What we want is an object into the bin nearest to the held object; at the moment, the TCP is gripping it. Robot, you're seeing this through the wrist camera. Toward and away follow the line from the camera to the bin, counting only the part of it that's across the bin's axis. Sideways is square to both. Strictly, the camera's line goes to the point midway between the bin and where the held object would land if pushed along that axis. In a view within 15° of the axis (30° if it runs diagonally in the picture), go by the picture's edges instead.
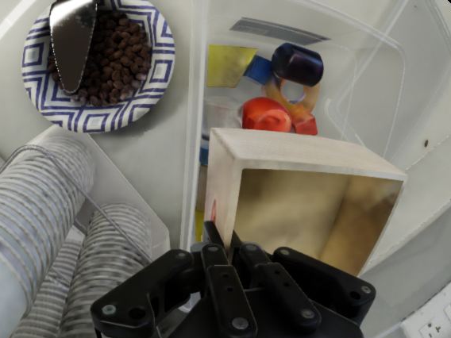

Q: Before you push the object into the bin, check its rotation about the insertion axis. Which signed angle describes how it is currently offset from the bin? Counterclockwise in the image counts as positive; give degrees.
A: +1.9°
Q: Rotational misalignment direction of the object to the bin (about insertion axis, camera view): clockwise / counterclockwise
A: counterclockwise
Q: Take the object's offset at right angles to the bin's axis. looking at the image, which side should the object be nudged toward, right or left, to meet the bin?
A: right
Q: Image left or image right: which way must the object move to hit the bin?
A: Image right
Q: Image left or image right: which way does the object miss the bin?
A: Image left
